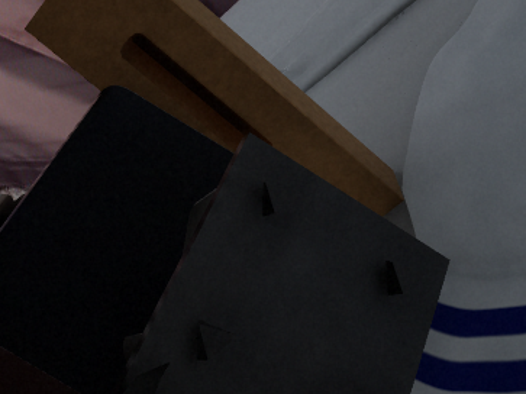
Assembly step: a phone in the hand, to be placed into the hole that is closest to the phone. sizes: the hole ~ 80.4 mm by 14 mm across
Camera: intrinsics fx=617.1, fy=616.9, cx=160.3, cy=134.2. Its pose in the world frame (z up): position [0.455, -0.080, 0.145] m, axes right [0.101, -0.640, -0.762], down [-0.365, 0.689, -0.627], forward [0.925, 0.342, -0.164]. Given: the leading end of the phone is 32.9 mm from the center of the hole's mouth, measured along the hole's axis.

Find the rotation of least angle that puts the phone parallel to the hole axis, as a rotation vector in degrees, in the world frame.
[0, 0, 9]

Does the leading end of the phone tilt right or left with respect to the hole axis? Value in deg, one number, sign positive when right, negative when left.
4

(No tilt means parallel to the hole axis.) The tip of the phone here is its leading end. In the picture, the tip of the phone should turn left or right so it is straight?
left

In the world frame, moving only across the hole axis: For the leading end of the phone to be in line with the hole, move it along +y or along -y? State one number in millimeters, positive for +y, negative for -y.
0.2

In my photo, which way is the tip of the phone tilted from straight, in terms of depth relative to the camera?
Toward the camera

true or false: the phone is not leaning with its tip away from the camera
true

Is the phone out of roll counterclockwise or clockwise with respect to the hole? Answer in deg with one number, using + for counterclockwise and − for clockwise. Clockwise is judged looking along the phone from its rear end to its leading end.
10

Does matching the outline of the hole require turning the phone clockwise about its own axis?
Yes

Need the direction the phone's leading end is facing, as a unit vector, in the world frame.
[0.97, -0.24, -0.01]

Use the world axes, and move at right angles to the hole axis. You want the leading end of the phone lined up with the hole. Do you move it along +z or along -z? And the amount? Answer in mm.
+z, 0.2 mm

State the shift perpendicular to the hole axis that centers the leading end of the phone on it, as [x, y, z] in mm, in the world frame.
[0.0, 0.2, 0.2]

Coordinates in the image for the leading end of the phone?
(190,133)

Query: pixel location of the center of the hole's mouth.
(198,101)

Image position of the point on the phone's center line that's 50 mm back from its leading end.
(156,213)

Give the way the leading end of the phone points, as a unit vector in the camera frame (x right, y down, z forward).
[0.26, -0.52, 0.82]

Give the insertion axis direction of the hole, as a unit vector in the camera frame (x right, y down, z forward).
[0.16, -0.42, 0.89]

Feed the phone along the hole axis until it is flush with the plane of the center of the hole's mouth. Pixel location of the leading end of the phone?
(198,101)

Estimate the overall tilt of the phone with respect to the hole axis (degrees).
9 degrees
